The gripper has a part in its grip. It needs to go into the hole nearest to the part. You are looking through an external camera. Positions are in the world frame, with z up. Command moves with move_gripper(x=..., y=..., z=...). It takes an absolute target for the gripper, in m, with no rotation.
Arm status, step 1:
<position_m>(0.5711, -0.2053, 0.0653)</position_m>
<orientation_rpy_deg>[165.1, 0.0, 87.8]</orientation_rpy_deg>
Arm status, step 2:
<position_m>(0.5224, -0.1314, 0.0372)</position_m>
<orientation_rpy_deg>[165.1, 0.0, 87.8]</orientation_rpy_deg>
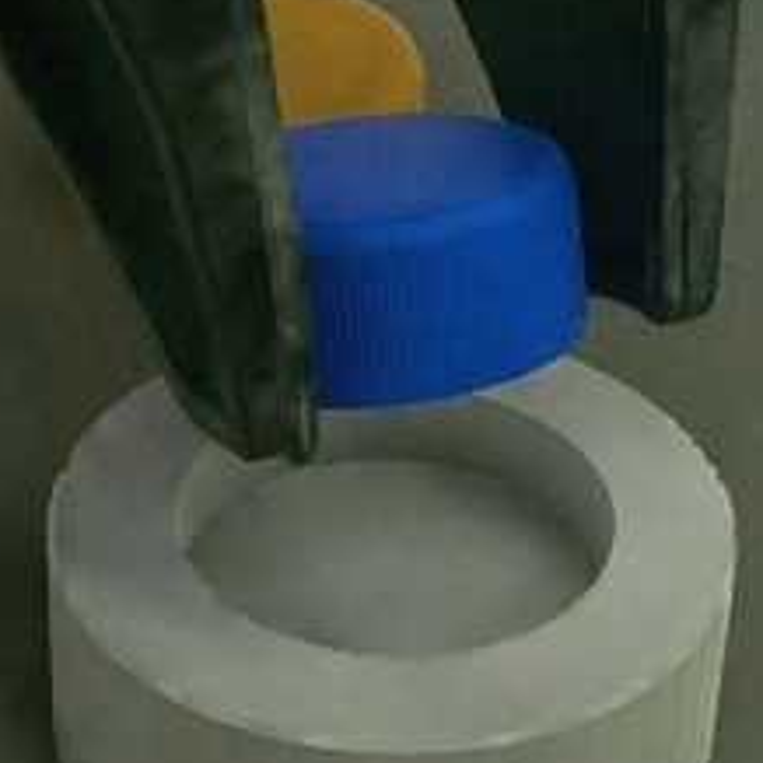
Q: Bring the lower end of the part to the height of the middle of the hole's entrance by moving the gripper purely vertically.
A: move_gripper(x=0.5224, y=-0.1314, z=0.0214)
